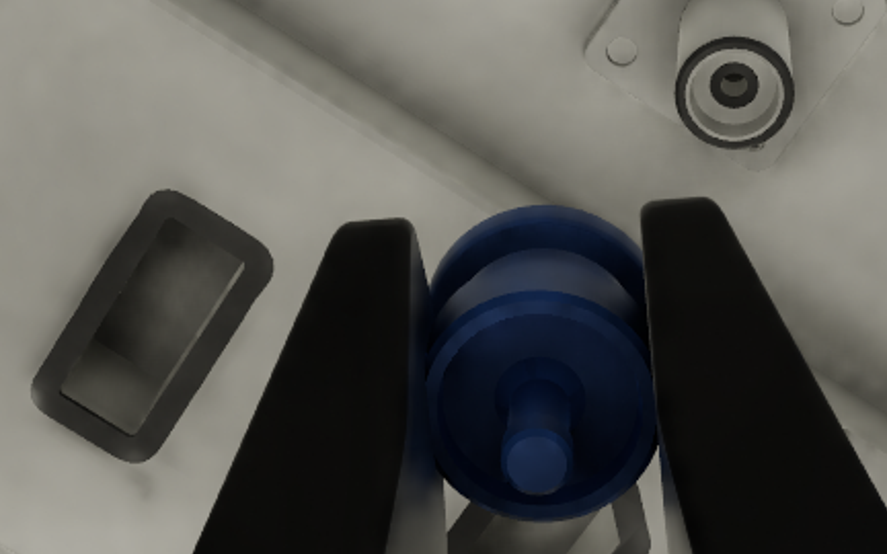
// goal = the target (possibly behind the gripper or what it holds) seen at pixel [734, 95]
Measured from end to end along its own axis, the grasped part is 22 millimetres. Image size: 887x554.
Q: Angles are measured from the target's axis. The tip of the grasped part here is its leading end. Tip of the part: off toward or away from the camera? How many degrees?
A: Away, 5°
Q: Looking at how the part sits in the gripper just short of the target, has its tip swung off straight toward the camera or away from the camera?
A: Its tip has swung 5° away from the camera.
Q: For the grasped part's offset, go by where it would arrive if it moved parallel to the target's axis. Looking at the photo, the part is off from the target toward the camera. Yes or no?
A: No
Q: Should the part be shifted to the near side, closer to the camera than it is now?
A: Yes
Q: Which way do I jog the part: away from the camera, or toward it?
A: toward
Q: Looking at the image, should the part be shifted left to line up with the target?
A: No
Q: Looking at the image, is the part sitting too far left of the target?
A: Yes
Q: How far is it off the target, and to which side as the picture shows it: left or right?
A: 10.8 mm to the left
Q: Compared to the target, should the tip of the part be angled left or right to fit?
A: Right.
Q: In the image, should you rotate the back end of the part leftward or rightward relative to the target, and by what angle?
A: Leftward, 3°
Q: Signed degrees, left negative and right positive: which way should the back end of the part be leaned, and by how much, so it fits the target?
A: -3°
